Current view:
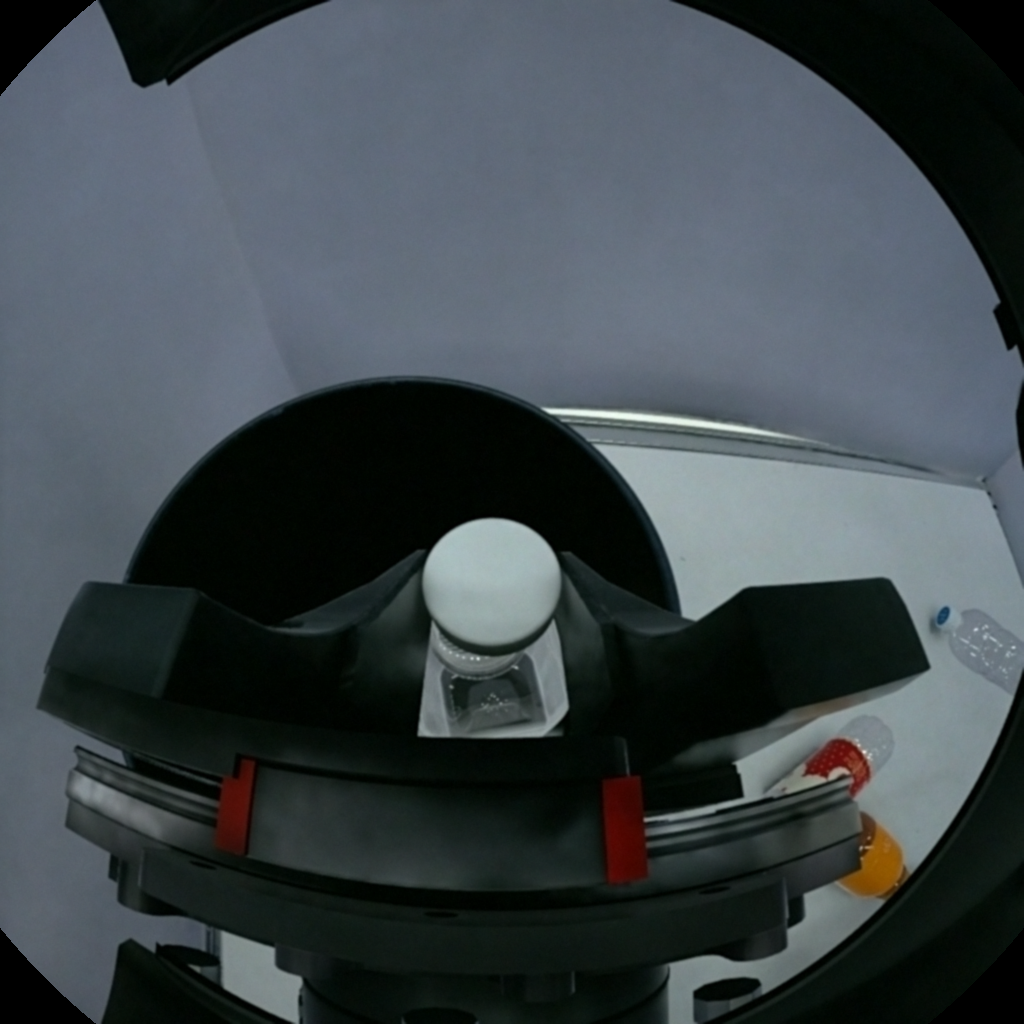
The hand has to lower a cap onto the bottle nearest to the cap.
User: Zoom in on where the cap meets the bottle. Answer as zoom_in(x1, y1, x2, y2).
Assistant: zoom_in(380, 530, 620, 770)
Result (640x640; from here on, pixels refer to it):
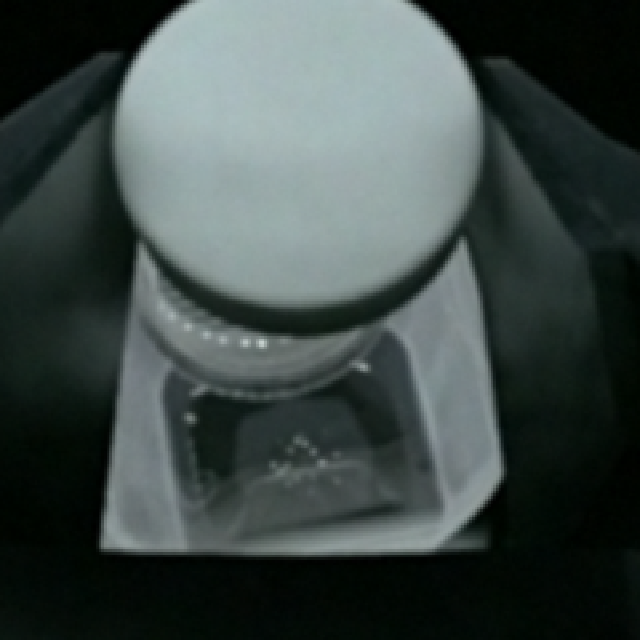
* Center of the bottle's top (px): (253, 222)
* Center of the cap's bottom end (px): (300, 169)
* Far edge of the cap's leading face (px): (278, 18)
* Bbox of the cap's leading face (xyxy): [128, 17, 475, 339]
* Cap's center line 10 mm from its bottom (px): (298, 134)
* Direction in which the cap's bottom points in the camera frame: [-0.01, 0.53, 0.85]
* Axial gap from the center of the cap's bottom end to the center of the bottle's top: 27.0 mm
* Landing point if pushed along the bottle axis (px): (306, 244)
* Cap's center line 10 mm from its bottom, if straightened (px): (297, 134)
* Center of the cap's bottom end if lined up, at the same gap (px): (237, 145)

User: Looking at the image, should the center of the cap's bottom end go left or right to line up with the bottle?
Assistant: Left

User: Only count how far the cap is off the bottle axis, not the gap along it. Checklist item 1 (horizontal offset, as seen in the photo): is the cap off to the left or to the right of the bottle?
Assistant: Right

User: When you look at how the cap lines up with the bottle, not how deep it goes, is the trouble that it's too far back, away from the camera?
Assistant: No

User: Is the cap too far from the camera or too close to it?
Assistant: Too close to the camera, by 4.0 mm.
